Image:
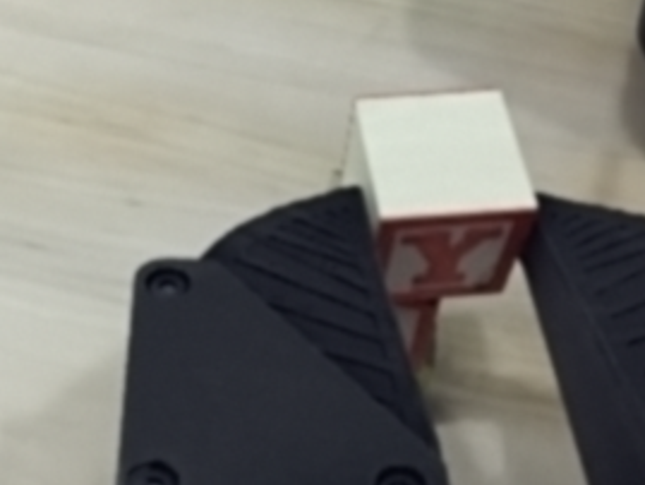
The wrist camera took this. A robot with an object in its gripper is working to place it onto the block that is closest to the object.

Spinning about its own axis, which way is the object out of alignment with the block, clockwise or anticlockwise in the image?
It's out anticlockwise.

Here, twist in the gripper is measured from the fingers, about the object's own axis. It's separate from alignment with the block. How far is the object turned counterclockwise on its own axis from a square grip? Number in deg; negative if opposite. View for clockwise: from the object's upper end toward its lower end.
5

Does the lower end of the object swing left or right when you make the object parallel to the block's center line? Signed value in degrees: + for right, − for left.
1

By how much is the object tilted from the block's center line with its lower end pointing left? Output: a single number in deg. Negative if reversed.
1

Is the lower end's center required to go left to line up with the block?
yes

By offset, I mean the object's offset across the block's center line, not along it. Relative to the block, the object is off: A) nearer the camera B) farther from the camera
A

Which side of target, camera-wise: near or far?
Near.
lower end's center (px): x=418, y=238
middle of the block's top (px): x=383, y=234
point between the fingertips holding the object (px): x=447, y=180
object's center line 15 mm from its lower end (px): x=430, y=195
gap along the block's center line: 0.42 cm
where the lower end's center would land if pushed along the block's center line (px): x=415, y=250
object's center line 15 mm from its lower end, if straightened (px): x=429, y=194
